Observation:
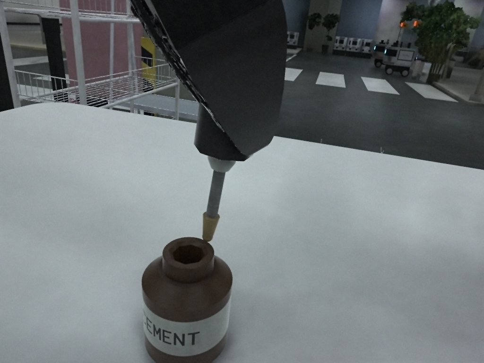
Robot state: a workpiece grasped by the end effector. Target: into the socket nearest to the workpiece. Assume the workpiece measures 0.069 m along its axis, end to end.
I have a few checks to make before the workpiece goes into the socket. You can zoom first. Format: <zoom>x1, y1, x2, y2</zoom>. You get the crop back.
<zoom>130, 190, 250, 310</zoom>
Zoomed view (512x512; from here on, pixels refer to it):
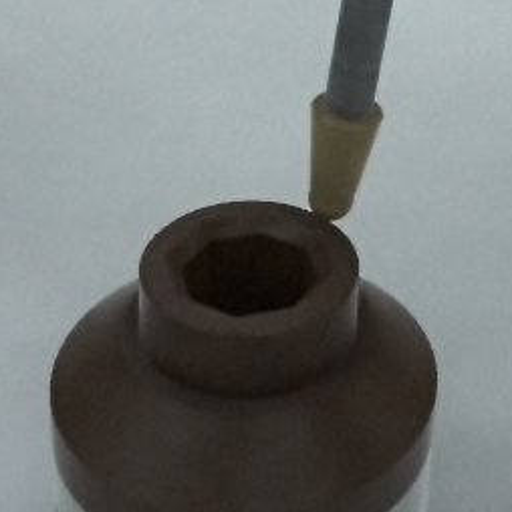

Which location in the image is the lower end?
[327, 216]

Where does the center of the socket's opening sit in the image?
[250, 262]

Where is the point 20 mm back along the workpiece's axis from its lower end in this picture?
[358, 50]

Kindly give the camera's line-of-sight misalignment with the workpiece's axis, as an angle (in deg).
55 degrees

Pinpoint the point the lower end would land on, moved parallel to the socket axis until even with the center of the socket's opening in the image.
[327, 228]

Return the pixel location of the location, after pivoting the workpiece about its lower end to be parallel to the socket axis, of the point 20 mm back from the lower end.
[336, 49]

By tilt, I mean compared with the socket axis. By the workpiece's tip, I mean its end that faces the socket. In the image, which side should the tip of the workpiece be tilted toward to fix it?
Right

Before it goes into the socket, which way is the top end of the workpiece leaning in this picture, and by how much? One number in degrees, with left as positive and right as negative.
-6°

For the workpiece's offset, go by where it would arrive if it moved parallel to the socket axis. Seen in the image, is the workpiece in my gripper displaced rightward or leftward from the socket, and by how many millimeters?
Rightward, 7.7 mm

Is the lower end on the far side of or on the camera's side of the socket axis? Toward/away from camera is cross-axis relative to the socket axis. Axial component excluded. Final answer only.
Far side

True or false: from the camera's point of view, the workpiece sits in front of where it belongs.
False

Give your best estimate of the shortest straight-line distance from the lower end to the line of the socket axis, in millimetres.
9.7 mm
